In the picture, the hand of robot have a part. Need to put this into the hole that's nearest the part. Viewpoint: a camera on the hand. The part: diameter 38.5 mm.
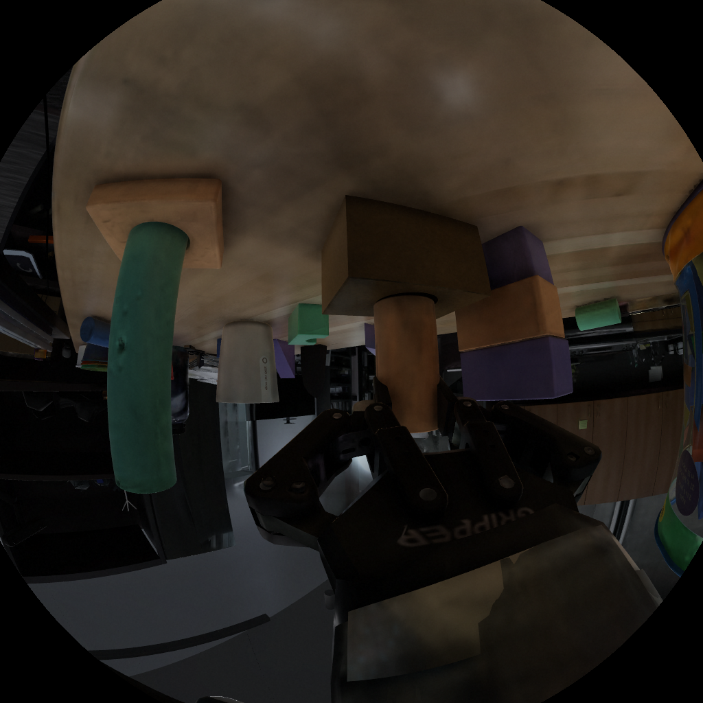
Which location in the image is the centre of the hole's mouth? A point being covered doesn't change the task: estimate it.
(406, 302)

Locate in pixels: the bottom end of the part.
(403, 304)

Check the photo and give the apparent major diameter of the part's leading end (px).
60

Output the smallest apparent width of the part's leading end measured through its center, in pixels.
18

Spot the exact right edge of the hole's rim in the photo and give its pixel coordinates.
(438, 300)

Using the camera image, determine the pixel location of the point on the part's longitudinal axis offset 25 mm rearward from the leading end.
(406, 344)

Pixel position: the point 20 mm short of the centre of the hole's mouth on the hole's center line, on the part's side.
(409, 334)

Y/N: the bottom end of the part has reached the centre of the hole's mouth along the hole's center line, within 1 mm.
Yes

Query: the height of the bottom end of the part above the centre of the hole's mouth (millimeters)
0.5

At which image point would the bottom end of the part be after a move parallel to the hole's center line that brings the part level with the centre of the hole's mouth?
(403, 304)

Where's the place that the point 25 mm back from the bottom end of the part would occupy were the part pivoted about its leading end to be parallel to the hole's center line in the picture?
(406, 344)

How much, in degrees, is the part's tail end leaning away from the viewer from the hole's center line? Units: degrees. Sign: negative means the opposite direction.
0

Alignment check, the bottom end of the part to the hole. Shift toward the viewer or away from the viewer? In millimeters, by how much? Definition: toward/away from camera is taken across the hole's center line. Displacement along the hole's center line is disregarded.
1.8 mm toward

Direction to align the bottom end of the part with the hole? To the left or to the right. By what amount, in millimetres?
1.8 mm right

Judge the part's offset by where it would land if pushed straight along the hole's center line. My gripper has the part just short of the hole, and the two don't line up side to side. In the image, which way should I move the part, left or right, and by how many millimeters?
Right, 1.8 mm

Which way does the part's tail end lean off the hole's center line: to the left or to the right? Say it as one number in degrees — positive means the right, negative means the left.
-1

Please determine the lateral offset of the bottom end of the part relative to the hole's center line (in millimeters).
2.6
